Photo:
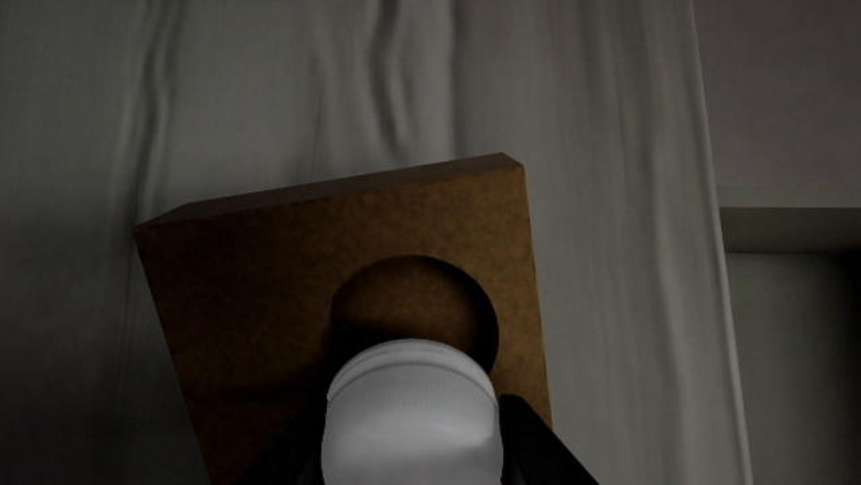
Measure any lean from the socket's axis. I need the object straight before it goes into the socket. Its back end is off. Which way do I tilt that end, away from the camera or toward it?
Toward the camera.

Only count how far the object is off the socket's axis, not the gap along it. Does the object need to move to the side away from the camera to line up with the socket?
No

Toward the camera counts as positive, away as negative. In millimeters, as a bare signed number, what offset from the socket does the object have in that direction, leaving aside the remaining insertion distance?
-10.1
